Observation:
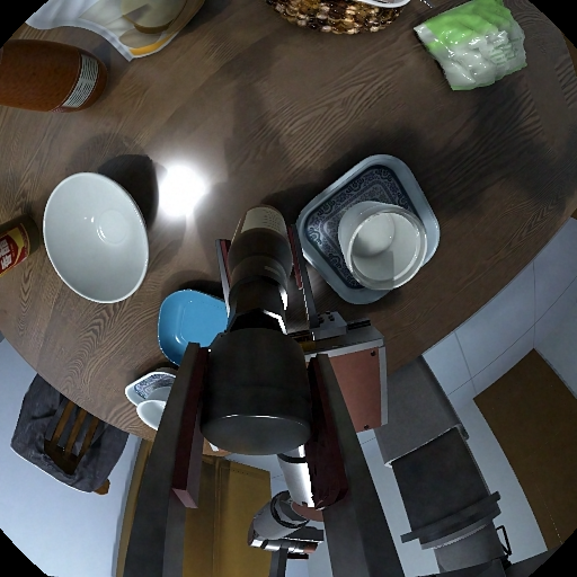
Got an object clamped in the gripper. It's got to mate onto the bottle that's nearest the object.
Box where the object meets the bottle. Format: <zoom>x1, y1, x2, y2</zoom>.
<zoom>130, 230, 440, 540</zoom>
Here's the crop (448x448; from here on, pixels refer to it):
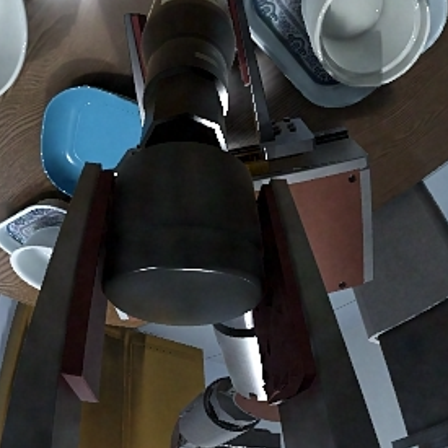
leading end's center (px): (184, 191)
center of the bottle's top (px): (183, 148)
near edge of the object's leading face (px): (185, 141)
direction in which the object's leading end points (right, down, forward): [-0.08, -0.57, 0.82]
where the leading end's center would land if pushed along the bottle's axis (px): (185, 125)
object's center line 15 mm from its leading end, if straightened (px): (183, 245)
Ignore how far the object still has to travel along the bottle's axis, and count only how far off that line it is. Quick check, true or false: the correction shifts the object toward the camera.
False
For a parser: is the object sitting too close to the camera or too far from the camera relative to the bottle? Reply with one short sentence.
It is too close to the camera.
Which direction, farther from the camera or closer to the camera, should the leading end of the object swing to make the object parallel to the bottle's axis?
farther
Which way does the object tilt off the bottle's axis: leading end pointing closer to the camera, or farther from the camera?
closer
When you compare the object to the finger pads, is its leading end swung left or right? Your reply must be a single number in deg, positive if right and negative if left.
0
